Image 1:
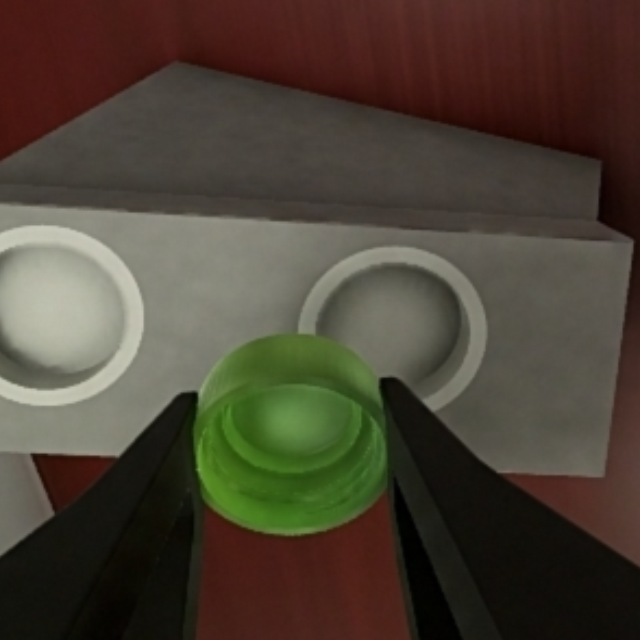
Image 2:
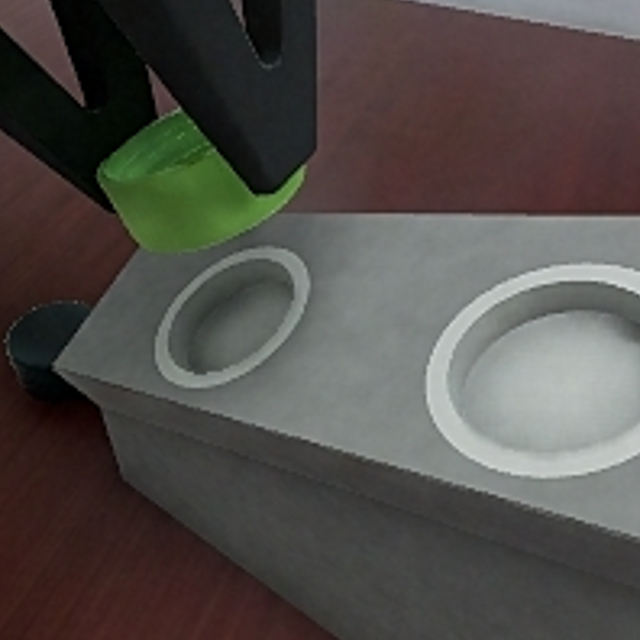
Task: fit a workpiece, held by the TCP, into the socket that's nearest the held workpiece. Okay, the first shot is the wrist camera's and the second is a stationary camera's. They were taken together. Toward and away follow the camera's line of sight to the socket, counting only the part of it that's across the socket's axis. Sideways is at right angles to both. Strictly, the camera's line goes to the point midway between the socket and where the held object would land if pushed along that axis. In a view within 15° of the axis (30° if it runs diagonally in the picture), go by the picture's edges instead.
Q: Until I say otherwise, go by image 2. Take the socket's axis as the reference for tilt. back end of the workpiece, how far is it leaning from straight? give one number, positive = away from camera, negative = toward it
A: +7°
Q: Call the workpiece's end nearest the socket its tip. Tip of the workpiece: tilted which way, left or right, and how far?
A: 11° to the left
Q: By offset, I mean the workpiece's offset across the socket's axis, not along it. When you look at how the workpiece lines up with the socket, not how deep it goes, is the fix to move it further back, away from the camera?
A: Yes
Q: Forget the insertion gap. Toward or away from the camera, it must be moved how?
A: Away from the camera
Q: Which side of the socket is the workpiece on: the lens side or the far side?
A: the lens side
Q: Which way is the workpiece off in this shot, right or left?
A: It's off to the right.
